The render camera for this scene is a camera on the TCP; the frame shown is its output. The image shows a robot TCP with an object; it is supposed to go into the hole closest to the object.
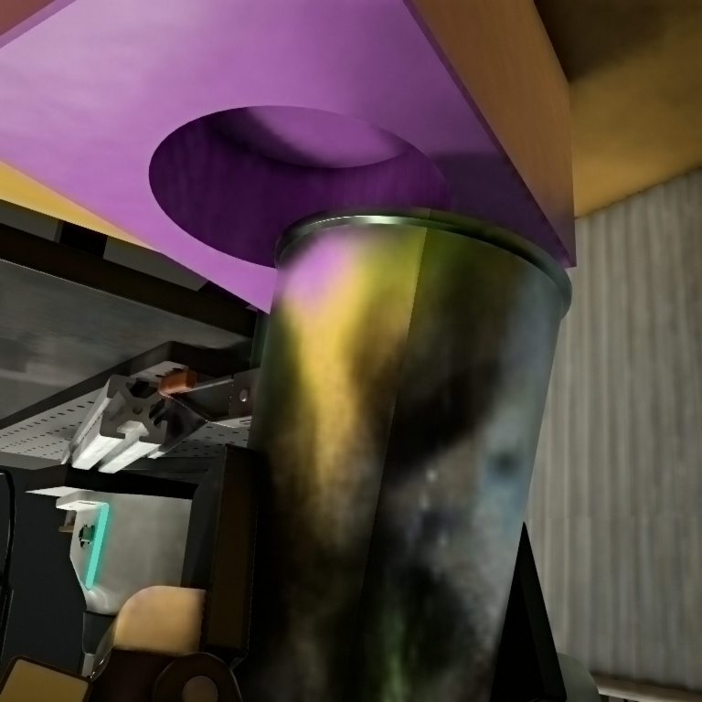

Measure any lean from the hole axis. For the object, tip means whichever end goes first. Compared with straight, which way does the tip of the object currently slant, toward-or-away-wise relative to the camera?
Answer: Toward the camera
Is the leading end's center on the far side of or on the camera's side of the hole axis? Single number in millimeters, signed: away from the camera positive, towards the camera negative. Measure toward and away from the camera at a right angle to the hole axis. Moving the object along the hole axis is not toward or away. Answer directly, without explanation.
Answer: +5.6
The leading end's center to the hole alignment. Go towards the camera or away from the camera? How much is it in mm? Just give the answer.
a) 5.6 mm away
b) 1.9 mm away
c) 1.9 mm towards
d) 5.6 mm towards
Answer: d
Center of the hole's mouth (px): [302, 207]
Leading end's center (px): [418, 283]
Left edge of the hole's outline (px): [153, 196]
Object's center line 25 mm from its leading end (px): [399, 387]
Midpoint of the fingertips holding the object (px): [362, 490]
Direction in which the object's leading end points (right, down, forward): [0.19, -0.94, 0.29]
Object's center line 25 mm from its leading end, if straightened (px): [414, 388]
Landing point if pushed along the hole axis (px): [420, 229]
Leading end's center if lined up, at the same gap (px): [296, 262]
